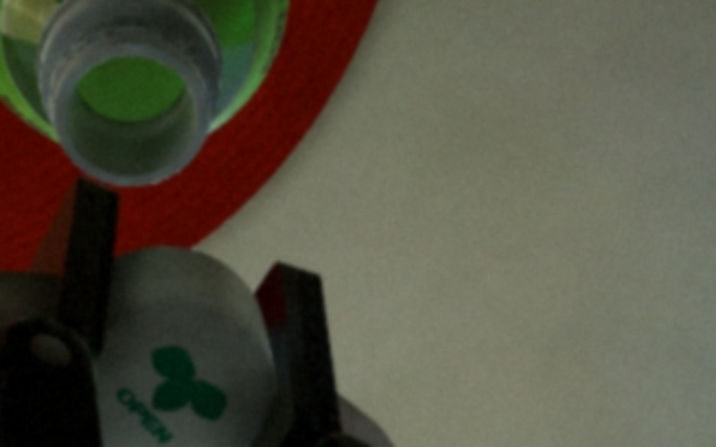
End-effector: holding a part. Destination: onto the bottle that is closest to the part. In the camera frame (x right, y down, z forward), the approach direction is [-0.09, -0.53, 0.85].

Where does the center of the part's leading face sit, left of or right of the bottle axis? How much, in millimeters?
right, 2.0 mm
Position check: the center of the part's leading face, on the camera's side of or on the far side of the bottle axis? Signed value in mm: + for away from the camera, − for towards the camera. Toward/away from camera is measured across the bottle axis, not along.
+18.3
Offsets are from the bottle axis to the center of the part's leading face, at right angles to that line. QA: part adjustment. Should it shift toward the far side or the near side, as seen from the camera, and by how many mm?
Near side, 18.3 mm
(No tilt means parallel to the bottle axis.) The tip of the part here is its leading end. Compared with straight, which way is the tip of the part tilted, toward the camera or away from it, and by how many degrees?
Away from the camera, 3°
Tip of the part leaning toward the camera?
No
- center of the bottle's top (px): [131, 117]
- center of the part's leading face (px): [161, 335]
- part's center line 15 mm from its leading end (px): [168, 389]
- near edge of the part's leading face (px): [154, 242]
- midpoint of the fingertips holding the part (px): [169, 273]
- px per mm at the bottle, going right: 6.2
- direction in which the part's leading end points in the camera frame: [-0.10, -0.48, 0.87]
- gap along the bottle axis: 37.5 mm
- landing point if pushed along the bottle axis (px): [151, 216]
